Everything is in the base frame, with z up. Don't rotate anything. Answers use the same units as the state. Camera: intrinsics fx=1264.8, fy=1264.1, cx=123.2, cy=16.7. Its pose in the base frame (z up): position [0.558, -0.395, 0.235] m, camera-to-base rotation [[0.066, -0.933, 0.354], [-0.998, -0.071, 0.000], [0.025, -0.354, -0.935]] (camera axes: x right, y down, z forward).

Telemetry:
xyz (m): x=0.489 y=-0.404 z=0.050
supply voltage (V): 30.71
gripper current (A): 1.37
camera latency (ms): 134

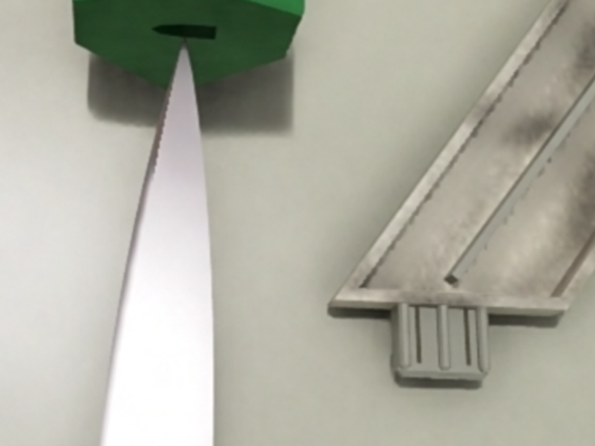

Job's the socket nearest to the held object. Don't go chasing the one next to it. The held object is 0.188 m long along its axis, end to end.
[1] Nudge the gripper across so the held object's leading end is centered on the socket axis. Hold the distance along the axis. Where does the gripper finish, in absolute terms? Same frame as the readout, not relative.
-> x=0.489 y=-0.404 z=0.051
